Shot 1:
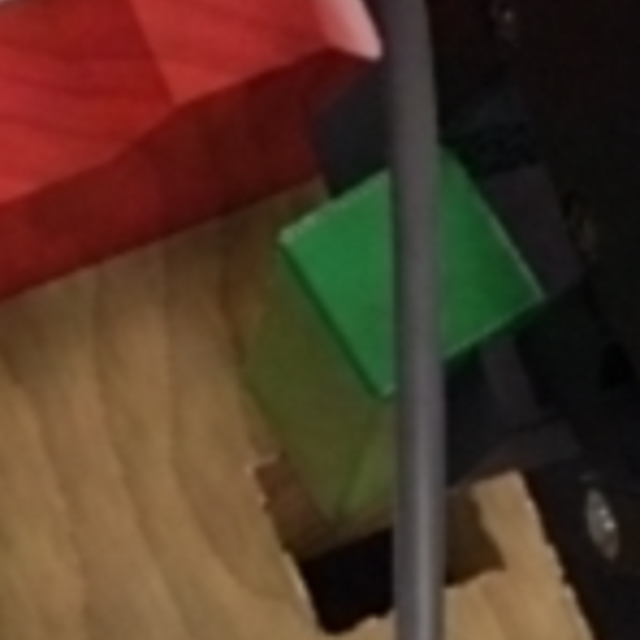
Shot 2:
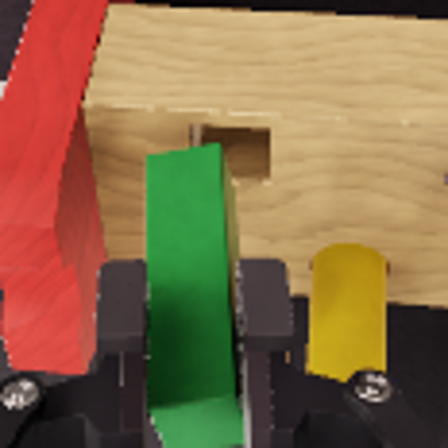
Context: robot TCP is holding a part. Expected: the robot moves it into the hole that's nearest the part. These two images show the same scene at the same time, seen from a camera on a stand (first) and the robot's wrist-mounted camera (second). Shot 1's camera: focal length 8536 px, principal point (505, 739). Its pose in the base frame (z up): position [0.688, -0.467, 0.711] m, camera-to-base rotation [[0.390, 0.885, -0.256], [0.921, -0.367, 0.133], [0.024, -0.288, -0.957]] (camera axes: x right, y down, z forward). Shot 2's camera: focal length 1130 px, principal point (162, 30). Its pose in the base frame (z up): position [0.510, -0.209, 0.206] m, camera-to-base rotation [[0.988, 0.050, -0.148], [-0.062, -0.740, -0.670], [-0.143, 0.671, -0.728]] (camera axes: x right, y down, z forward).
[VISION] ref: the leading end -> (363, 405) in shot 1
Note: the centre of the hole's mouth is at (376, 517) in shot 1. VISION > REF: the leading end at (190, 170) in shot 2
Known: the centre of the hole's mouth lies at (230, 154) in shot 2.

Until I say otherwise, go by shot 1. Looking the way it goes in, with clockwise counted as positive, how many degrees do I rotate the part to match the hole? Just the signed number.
+10
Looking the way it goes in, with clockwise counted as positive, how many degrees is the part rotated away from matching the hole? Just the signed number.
-10
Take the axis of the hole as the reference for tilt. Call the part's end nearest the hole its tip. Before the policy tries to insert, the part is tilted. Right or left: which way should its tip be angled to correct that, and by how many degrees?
Right, 4 degrees
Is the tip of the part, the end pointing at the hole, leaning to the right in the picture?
No
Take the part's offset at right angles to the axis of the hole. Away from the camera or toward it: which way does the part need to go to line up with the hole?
toward
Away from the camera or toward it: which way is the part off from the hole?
away
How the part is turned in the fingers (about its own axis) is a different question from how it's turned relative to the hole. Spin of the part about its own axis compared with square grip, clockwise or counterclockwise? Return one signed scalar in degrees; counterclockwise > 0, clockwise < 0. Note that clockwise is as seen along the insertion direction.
+13
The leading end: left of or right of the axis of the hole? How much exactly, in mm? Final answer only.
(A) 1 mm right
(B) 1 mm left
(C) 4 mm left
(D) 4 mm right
B
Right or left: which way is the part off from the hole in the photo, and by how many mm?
Left, 1 mm
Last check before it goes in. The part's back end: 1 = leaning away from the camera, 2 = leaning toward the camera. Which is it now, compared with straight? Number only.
2
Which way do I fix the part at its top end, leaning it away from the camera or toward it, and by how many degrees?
Away from the camera, 8°
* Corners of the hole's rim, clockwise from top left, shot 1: (250, 467), (428, 397), (503, 566), (324, 637)
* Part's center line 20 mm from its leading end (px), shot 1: (380, 357)
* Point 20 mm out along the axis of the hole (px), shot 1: (378, 437)
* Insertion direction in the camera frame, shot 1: [-0.02, 0.29, 0.96]
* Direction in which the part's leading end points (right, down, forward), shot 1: [-0.08, 0.15, 0.99]
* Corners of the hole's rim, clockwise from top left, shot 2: (190, 125), (270, 130), (270, 182), (193, 177)
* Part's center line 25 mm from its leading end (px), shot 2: (195, 277)
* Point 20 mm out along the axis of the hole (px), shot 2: (220, 235)
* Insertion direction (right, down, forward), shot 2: [0.14, -0.67, 0.73]
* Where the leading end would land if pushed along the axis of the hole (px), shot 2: (194, 146)
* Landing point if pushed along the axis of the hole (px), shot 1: (362, 431)
